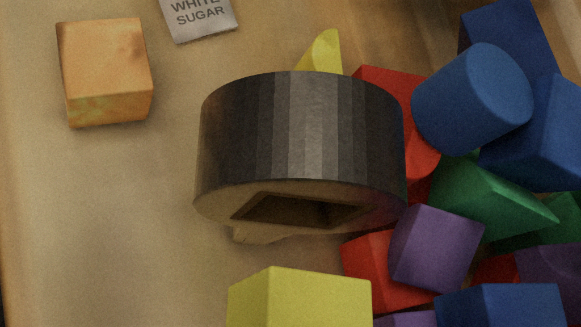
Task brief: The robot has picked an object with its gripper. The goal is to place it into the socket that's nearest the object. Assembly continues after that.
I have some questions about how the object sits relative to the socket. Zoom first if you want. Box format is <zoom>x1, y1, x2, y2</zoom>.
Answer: <zoom>200, 97, 430, 327</zoom>
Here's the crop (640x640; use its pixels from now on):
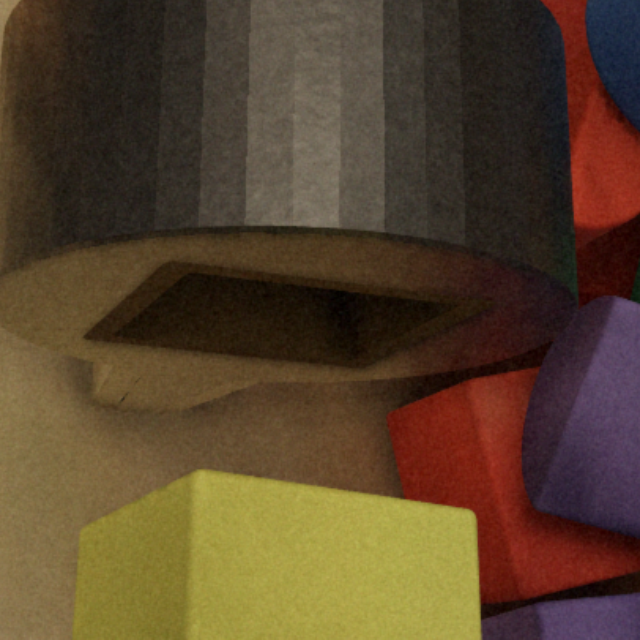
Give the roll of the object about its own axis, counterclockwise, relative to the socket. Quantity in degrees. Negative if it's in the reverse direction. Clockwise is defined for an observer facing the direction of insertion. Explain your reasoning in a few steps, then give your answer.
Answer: Across its leading end, its midline runs from (131, 497) to (398, 534)
Matched to the socket, that would run from (125, 501) to (407, 530)
So it's rolled about 7° clockwise
Answer: -7
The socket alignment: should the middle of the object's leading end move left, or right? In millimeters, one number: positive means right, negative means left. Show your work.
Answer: Leading end at (270, 516), socket at (277, 321)
Gap along the axis ≈ 28.1 mm
Pushed straight in, it lands at (275, 291)
Its miss has a component of 3.2 px left
Scale that way ≈ 7.56 px/mm
Offset = 3.2 / 7.56 = 0.4 mm
Answer: 0.4
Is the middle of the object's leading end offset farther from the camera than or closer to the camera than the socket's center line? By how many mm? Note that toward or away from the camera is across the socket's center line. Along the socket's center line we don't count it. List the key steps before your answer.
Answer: Leading end at (270, 516), socket at (277, 321)
Gap along the axis ≈ 28.1 mm
Pushed straight in, it lands at (275, 291)
Its miss has a component of 30.3 px closer to the camera
Scale that way ≈ 1.96 px/mm
Offset = 30.3 / 1.96 = 15.5 mm
Answer: Closer, 15.5 mm
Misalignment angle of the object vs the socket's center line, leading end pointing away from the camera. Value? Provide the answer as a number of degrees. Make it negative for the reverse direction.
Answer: 6
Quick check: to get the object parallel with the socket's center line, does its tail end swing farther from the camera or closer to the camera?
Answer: Farther
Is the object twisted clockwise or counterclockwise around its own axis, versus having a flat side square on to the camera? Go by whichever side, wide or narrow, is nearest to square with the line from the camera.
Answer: Clockwise
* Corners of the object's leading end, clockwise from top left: (77, 525), (196, 463), (480, 506), (328, 557)
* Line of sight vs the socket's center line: 76°
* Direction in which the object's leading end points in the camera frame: [0.02, -0.90, 0.43]
